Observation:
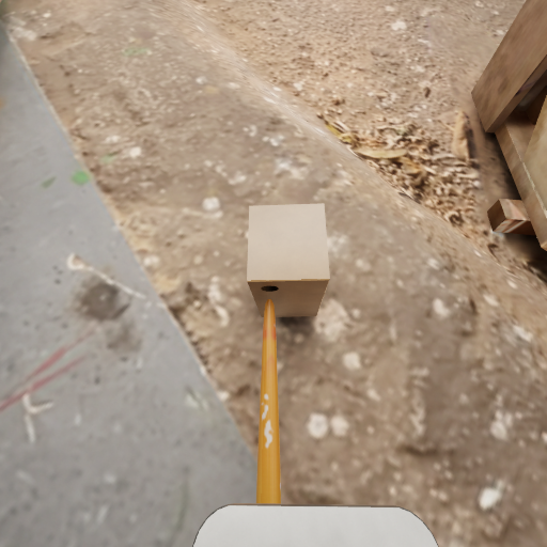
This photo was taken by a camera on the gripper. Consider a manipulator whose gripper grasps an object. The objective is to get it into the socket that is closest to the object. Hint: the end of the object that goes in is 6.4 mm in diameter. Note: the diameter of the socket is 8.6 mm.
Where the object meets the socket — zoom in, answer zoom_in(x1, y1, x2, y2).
zoom_in(210, 260, 320, 370)
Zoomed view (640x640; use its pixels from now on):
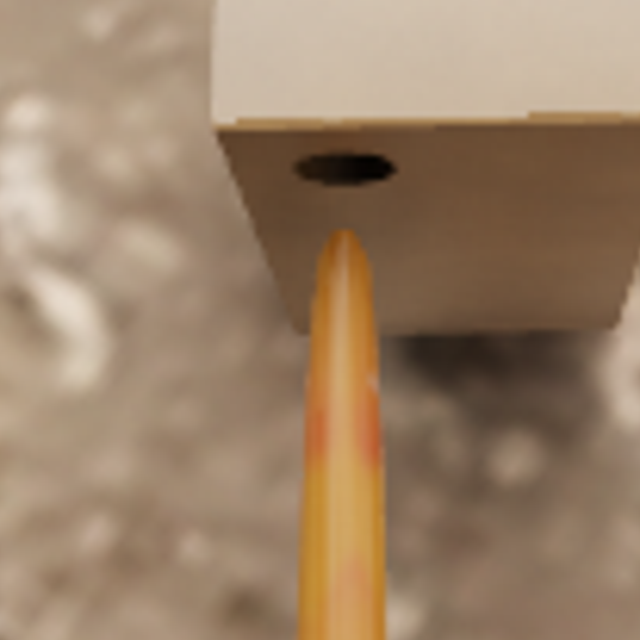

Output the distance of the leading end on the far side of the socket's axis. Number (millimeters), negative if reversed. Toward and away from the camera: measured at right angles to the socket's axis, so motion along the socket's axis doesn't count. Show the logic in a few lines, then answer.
Leading end at [343, 232], socket at [344, 169]
Gap along the axis ≈ 3.2 mm
Pushed straight in, it lands at [343, 197]
Its miss has a component of 28.6 px away from the camera
Scale that way ≈ 3.62 px/mm
Offset = 28.6 / 3.62 = 7.9 mm
So: 7.9

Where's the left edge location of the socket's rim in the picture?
[293, 169]

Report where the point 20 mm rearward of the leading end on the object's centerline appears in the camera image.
[342, 463]

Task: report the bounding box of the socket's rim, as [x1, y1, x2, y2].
[293, 152, 395, 185]

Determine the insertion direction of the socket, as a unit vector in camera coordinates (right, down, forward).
[0.00, -0.93, 0.37]

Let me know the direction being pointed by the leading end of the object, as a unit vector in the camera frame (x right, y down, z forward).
[0.00, -0.93, 0.37]

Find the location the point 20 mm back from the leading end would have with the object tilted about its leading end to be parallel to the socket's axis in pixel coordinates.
[343, 463]
